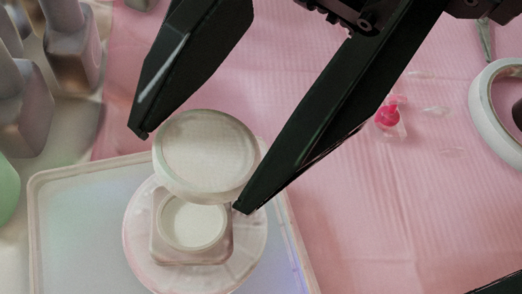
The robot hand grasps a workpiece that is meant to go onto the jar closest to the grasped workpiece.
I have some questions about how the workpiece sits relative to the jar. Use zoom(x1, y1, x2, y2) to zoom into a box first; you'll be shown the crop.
zoom(90, 54, 330, 294)
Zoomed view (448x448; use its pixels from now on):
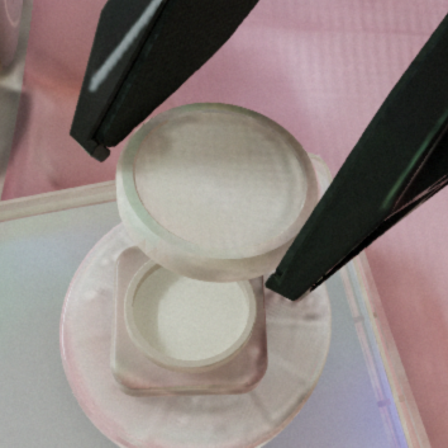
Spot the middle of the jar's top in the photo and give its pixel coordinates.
[191, 305]
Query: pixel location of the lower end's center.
[217, 197]
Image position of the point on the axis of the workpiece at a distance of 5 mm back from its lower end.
[220, 180]
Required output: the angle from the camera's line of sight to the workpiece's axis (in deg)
32°
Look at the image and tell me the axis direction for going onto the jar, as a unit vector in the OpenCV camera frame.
[-0.17, 0.49, 0.85]
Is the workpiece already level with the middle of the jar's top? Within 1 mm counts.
No
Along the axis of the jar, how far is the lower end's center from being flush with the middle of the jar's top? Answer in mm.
36.2 mm
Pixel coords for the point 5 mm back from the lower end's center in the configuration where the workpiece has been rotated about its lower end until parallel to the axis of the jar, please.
[218, 182]
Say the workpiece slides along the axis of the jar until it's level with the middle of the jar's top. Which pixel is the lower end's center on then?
[207, 281]
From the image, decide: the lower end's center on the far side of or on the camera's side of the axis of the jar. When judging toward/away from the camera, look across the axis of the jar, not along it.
Far side
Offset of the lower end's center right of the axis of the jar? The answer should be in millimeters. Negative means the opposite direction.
2.9
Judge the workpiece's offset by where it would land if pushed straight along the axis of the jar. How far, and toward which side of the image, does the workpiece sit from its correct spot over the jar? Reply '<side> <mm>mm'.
right 2.9mm
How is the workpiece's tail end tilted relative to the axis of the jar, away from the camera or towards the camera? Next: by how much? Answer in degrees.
Away, 4°
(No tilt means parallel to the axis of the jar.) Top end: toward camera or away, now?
away
